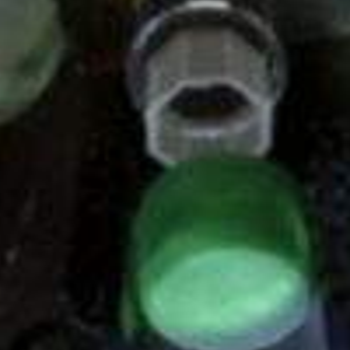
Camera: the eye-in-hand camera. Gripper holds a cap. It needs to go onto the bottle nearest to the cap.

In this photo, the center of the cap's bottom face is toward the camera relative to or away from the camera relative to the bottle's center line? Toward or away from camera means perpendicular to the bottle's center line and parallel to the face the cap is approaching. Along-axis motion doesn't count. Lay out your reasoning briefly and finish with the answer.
Leading end at (223, 212), bottle at (209, 129)
Gap along the axis ≈ 8.6 mm
Pushed straight on, it lands at (221, 175)
Its miss has a component of 46.6 px away from the camera
Scale that way ≈ 5.08 px/mm
Offset = 46.6 / 5.08 = 9.2 mm
Final answer: away
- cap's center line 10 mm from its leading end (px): (227, 263)
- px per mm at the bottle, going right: 6.5
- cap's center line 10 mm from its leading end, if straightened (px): (226, 258)
